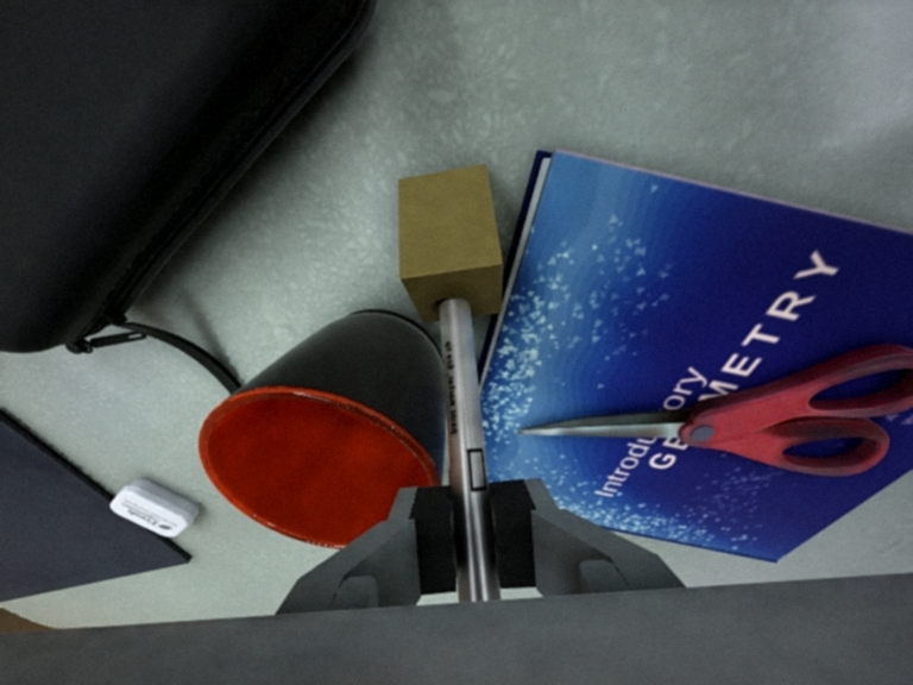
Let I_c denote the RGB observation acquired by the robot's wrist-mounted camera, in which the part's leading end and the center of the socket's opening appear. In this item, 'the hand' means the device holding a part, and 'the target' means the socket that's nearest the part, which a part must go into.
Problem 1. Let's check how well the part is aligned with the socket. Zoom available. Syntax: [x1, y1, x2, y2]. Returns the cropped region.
[360, 240, 520, 400]
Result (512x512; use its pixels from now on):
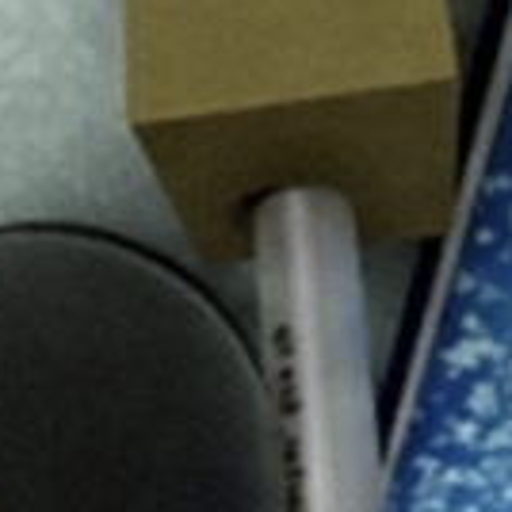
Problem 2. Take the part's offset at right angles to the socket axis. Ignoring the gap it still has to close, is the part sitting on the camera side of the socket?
Yes
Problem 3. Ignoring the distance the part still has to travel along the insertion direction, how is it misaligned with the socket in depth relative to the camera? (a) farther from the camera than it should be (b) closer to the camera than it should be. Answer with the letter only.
b
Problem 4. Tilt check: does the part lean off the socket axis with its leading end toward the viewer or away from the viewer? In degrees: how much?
0 deg
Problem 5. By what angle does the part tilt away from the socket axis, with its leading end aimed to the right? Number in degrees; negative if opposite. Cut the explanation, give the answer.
0
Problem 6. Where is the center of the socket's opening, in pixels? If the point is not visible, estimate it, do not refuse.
[281, 213]
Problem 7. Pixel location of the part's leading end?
[302, 206]
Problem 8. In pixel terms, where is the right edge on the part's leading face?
[351, 202]
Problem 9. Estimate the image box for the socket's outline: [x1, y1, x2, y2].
[229, 185, 334, 238]
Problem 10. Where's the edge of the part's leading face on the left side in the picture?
[254, 210]
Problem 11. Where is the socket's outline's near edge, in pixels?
[279, 185]
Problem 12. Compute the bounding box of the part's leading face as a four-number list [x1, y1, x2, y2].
[253, 180, 351, 230]
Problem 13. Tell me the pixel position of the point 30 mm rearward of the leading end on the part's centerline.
[325, 472]
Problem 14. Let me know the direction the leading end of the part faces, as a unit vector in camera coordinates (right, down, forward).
[-0.08, -0.92, 0.39]
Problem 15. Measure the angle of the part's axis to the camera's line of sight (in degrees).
60 deg
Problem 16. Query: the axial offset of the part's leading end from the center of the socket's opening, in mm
3 mm
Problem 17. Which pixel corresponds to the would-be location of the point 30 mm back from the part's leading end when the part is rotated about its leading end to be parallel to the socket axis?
[326, 472]
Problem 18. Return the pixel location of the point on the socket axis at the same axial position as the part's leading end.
[283, 232]
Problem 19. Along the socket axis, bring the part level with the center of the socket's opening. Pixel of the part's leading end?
[301, 187]
